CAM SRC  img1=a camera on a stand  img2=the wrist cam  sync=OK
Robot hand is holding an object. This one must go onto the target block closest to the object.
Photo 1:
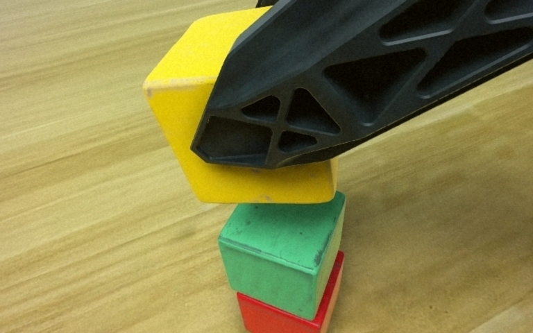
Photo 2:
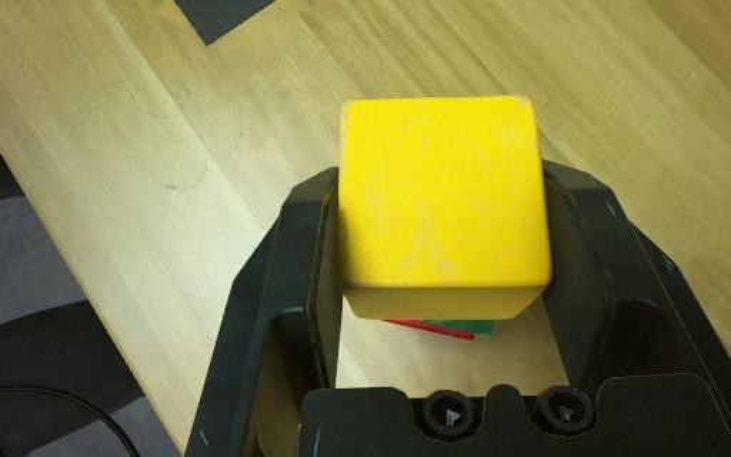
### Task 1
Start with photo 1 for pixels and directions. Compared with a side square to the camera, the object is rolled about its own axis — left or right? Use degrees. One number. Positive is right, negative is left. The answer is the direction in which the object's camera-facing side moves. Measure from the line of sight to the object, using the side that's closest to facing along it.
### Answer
-19
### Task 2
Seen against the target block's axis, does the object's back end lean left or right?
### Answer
Left
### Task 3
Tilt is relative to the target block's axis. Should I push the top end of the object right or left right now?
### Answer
Right
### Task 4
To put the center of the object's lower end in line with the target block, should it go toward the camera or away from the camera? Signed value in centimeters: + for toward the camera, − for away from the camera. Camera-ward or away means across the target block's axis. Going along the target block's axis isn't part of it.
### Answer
-0.5
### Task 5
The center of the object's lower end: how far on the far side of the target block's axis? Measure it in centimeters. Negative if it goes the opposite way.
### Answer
-0.5
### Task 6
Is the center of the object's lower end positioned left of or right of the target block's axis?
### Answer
Left
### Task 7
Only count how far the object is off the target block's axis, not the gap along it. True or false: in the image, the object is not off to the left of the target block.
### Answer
False
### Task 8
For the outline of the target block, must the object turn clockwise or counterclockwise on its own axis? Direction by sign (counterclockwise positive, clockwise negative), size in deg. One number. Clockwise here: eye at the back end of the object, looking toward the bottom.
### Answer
-13
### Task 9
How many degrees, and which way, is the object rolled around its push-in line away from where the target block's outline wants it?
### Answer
13° counterclockwise.
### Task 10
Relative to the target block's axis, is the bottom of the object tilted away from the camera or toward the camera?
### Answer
Toward
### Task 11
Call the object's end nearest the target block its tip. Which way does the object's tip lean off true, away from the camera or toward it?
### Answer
Toward
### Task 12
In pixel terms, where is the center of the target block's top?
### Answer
(284, 214)
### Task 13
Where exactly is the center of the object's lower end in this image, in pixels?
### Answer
(274, 158)
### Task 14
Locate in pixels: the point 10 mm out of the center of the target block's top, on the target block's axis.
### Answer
(283, 197)
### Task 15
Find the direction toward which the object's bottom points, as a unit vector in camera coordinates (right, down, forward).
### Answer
[0.21, 0.73, 0.65]
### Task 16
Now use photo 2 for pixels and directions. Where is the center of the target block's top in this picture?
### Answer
(443, 262)
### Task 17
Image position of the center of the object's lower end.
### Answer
(430, 244)
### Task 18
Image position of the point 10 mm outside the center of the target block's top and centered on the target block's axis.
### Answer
(444, 258)
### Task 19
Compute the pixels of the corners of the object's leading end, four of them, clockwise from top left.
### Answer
(356, 176), (502, 172), (514, 320), (354, 320)
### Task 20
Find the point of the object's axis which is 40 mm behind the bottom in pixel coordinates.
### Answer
(440, 185)
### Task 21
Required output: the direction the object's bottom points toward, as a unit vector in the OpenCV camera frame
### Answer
[0.07, 0.32, 0.95]
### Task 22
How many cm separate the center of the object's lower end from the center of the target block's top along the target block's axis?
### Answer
3.5 cm
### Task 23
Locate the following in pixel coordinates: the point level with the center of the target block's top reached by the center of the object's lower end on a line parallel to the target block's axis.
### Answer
(427, 259)
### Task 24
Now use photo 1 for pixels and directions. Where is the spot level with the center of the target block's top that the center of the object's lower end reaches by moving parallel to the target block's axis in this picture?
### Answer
(279, 223)
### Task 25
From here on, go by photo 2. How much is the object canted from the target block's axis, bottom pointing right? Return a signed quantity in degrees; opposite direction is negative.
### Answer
-1
